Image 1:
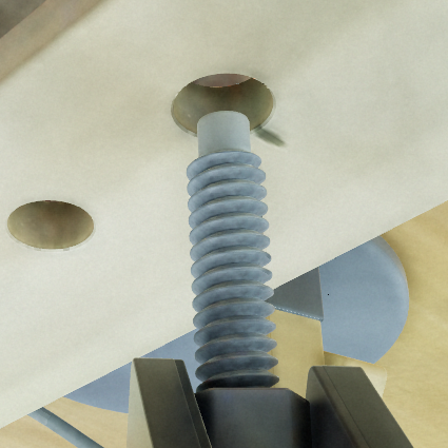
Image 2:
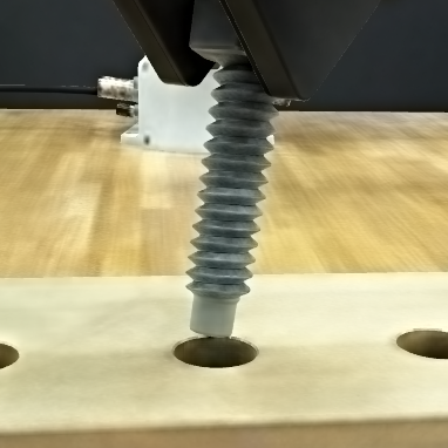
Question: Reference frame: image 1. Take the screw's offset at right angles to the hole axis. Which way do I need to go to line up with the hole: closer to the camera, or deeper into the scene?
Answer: Deeper into the scene.

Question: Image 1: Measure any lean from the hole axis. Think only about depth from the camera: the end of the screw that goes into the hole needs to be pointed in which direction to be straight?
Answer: Away from the camera
